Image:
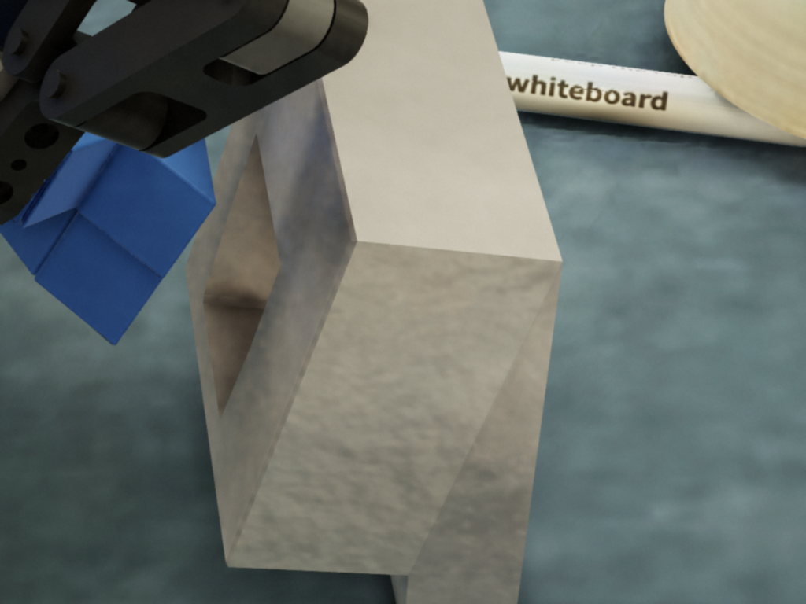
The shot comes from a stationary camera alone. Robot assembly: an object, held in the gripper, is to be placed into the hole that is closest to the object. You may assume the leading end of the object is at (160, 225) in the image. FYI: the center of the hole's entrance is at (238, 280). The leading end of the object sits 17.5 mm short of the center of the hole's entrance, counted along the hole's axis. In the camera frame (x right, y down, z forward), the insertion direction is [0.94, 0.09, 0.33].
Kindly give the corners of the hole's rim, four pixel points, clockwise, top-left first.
(256, 131), (280, 265), (220, 427), (201, 294)
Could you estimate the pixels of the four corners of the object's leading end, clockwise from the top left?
(202, 100), (223, 200), (118, 349), (102, 247)
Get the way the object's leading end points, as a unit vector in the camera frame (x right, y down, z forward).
[0.82, 0.26, 0.50]
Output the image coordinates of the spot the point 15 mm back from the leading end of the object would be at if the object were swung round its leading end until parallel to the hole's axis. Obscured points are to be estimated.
(91, 218)
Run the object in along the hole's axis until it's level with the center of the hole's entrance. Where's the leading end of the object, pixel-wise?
(238, 232)
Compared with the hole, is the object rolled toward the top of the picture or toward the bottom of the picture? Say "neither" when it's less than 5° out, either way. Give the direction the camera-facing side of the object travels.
neither
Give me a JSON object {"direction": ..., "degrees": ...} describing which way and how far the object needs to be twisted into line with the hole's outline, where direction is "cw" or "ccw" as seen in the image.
{"direction": "cw", "degrees": 2}
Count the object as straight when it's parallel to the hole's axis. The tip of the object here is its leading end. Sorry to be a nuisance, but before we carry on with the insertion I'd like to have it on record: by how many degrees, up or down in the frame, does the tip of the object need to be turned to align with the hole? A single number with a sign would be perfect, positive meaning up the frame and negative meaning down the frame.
+11°
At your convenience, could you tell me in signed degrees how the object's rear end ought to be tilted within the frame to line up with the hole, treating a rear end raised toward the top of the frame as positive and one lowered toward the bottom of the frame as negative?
-11°
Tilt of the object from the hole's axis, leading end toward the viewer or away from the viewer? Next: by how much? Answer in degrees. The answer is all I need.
away, 12°
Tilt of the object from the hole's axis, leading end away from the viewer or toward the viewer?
away
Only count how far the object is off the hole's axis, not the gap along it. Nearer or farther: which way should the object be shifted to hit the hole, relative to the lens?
Nearer
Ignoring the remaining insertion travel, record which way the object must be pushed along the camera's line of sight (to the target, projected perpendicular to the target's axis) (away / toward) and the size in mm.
Toward, 4.0 mm
